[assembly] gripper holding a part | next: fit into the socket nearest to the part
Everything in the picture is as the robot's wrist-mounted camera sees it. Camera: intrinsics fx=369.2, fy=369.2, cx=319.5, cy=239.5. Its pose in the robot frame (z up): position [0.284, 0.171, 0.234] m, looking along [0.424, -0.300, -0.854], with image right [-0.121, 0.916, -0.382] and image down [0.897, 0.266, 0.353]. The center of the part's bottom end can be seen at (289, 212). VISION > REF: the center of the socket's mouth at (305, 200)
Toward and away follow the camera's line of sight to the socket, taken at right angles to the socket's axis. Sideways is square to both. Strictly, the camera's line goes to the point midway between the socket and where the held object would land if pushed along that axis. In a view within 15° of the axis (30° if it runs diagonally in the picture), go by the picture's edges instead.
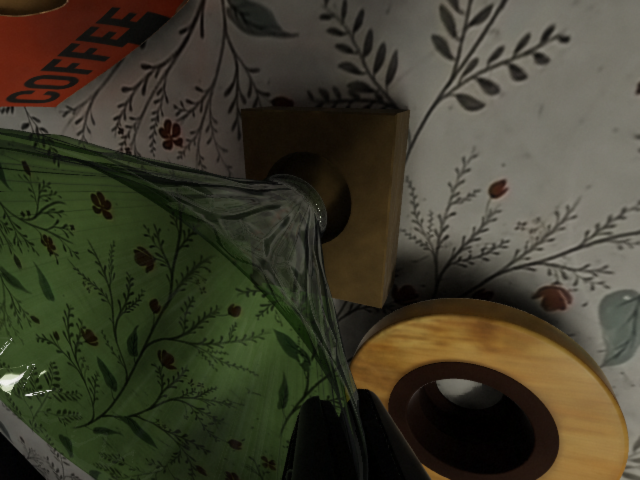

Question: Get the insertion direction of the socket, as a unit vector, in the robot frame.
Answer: [0.00, 0.00, -1.00]
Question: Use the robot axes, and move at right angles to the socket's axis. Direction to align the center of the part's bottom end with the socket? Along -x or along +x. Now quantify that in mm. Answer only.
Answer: 3.3 mm -x
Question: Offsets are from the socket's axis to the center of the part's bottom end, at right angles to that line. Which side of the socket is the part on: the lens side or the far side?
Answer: the far side
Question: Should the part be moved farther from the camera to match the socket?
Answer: No
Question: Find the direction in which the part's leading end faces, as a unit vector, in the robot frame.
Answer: [-0.12, -0.06, -0.99]
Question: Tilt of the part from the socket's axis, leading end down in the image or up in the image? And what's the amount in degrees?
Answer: 8 degrees up
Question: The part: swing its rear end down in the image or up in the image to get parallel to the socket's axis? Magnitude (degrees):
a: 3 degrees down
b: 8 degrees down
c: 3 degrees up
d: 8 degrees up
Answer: d
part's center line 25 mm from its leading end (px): (256, 245)
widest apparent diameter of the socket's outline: 96 px
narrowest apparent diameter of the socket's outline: 83 px
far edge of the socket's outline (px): (272, 221)
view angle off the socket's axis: 29 degrees
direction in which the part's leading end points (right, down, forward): [0.33, -0.47, 0.81]
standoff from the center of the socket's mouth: 7.4 mm
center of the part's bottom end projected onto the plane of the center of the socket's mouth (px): (297, 206)
